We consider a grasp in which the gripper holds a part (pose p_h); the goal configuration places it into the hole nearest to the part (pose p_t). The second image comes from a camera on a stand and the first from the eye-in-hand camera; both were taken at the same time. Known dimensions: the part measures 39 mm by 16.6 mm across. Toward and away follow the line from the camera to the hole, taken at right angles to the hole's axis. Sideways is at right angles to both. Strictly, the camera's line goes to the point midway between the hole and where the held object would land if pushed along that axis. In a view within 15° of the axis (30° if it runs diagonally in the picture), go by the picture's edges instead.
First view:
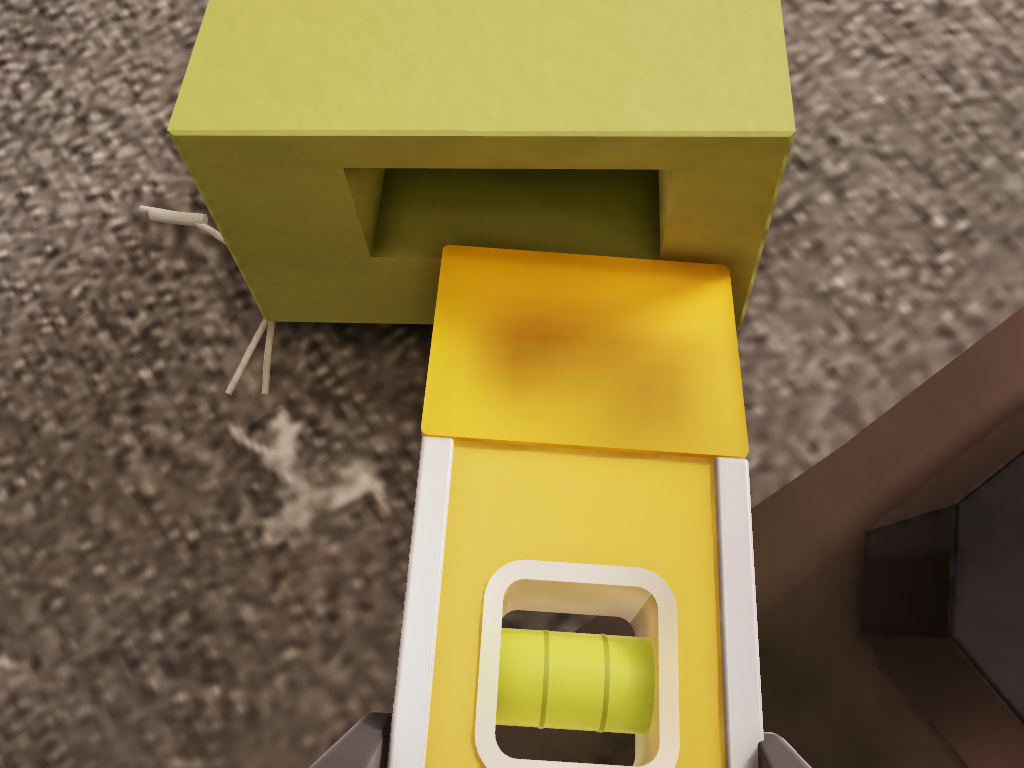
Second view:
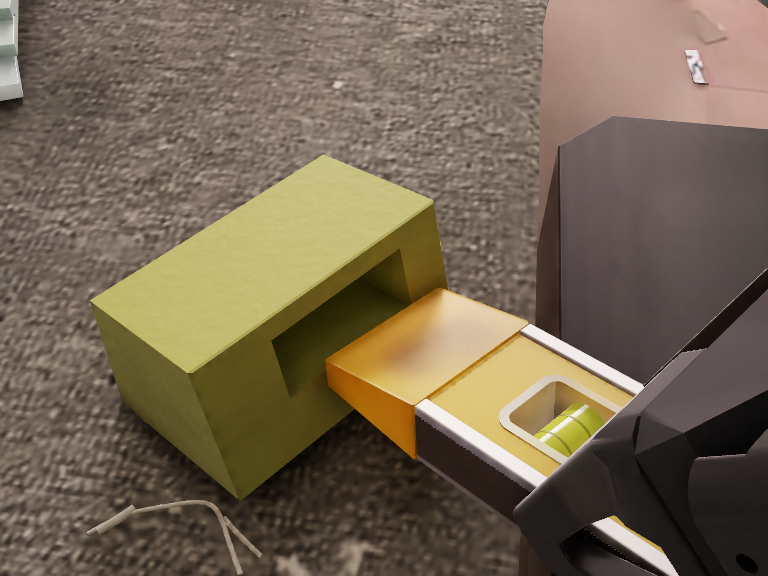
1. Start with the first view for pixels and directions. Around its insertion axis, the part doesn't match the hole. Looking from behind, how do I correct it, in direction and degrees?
Counter-clockwise by 6°
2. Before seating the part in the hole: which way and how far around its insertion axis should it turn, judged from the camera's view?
counterclockwise 6°
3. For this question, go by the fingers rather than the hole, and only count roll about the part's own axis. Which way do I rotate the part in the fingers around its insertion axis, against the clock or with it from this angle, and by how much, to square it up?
Against the clock, 5°
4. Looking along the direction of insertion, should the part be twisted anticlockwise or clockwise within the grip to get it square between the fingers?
anticlockwise
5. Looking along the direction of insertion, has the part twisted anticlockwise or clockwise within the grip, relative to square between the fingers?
clockwise
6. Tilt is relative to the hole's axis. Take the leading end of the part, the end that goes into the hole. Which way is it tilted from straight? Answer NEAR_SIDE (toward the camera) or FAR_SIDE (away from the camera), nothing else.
NEAR_SIDE
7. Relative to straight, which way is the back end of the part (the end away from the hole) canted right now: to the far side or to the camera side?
Far side
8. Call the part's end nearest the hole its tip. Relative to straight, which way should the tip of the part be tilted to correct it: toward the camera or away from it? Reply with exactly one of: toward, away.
away
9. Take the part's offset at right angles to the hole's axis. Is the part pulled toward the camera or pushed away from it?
pushed
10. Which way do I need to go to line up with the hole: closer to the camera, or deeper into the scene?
Closer to the camera.
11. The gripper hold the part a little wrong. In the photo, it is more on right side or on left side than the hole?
Right side
